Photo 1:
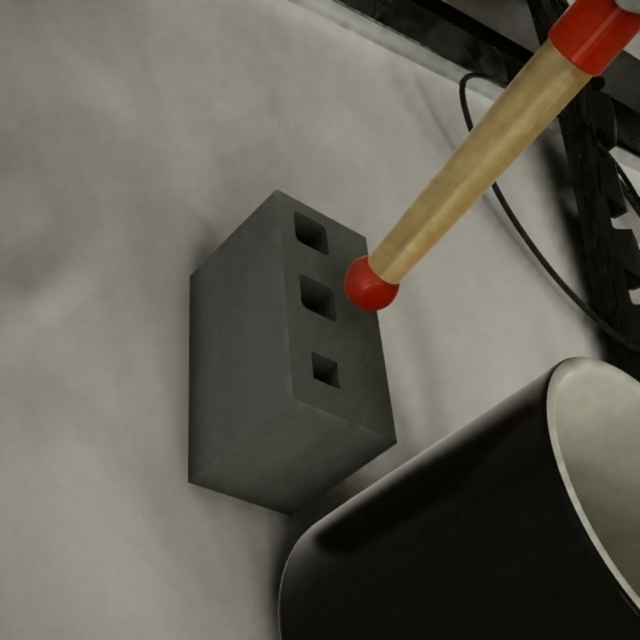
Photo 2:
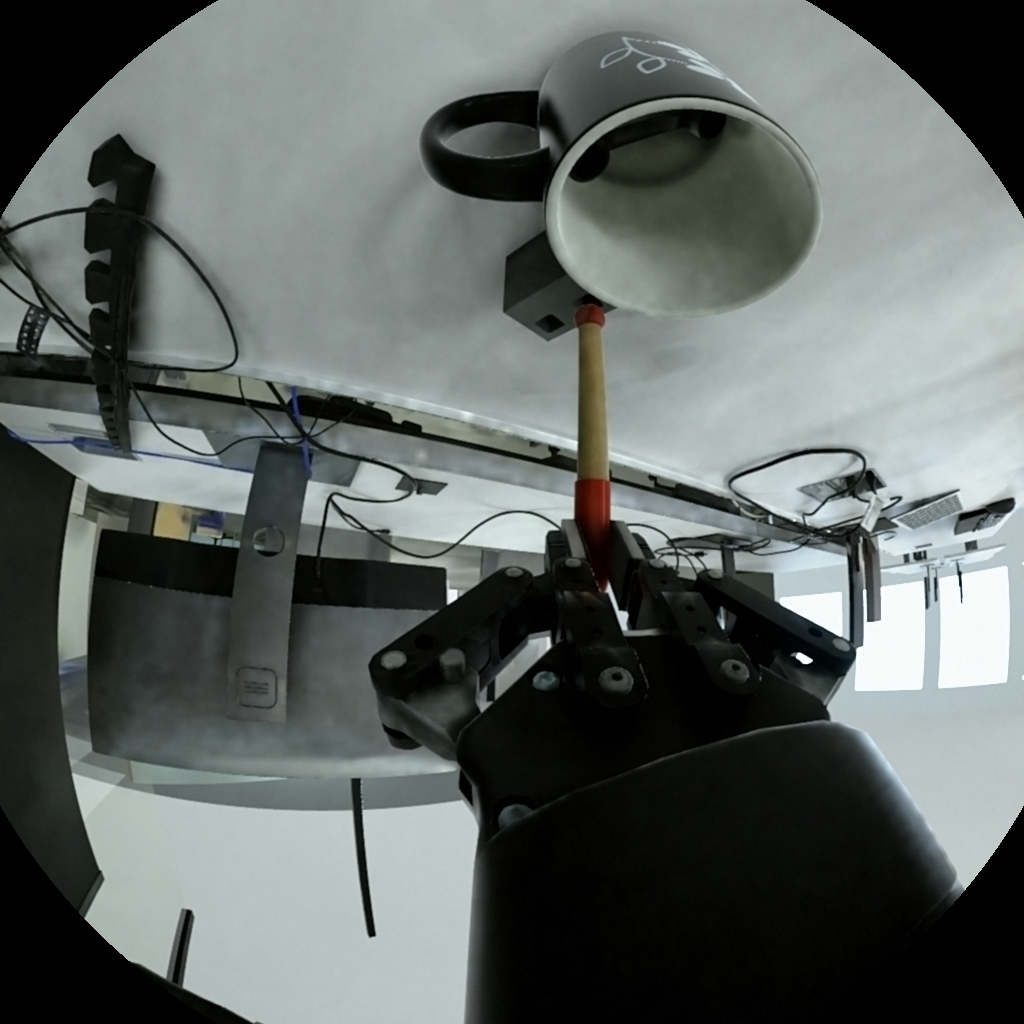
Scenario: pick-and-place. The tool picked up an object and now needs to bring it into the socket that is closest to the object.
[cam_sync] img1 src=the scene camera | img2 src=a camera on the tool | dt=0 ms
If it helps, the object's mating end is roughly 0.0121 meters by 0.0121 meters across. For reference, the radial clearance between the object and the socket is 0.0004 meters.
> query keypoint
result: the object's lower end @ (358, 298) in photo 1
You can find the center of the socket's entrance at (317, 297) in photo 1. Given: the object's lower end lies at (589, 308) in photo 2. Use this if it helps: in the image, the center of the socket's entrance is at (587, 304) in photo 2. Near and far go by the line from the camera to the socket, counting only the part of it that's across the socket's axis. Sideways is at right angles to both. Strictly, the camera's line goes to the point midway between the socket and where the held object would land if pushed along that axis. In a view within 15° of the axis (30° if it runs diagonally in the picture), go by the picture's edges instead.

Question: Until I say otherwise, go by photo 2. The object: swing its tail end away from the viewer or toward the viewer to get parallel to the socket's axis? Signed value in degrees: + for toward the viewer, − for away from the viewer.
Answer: 7
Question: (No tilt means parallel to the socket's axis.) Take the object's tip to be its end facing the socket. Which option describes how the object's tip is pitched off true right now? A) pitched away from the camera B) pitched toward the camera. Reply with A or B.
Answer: B
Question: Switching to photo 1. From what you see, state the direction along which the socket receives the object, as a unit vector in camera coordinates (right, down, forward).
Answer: [-0.63, 0.54, 0.56]
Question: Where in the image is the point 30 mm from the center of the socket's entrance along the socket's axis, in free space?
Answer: (388, 236)
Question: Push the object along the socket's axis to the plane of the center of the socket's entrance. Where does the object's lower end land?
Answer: (335, 317)
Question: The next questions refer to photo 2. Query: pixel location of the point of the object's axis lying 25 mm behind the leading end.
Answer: (591, 351)
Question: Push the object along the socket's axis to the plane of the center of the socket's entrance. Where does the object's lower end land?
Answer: (587, 294)
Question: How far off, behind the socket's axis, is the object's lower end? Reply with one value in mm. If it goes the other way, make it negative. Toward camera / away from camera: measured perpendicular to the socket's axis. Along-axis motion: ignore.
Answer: -7.5
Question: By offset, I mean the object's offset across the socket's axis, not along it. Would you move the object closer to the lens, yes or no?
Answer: No
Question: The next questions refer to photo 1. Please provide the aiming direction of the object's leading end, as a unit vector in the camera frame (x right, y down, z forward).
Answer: [-0.55, 0.64, 0.53]
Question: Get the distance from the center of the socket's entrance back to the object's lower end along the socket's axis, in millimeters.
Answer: 10.0
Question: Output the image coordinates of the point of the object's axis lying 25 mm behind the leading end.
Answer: (412, 237)
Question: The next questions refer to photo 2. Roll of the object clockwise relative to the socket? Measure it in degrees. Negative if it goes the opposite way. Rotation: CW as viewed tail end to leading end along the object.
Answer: 1
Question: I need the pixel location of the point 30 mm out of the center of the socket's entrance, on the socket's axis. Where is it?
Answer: (591, 349)
